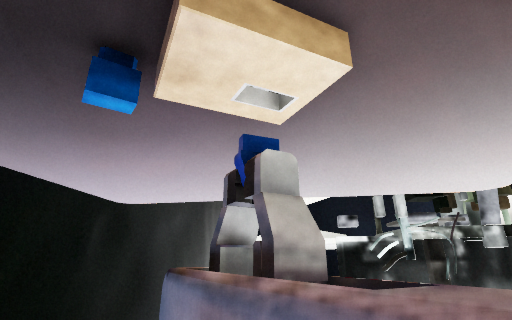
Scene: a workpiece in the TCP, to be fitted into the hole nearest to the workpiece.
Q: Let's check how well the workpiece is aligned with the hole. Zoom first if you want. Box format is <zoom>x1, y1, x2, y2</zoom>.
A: <zoom>190, 70, 310, 190</zoom>
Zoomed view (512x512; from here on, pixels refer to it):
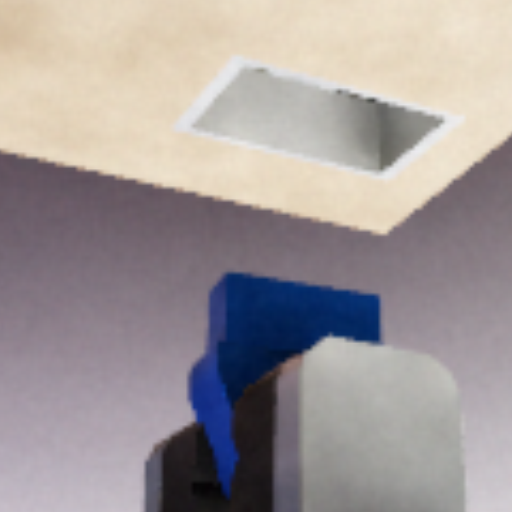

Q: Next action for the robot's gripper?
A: Twist the workpiece 7° clockwise, as seen from its tail end. Move the workpiece 3.0 mm right. Then guide it straight in.

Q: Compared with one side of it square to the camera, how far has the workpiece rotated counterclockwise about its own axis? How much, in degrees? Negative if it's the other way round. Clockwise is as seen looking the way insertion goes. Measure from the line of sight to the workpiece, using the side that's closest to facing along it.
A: -20

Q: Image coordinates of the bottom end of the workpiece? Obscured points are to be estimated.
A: [294, 294]

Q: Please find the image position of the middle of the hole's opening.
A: [317, 123]

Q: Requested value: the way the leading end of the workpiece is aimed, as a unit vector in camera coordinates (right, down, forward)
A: [0.01, -0.94, 0.34]

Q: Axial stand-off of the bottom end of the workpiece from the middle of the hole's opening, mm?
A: 21.1 mm

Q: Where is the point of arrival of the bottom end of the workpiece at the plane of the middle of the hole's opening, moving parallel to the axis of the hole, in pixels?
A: [292, 126]
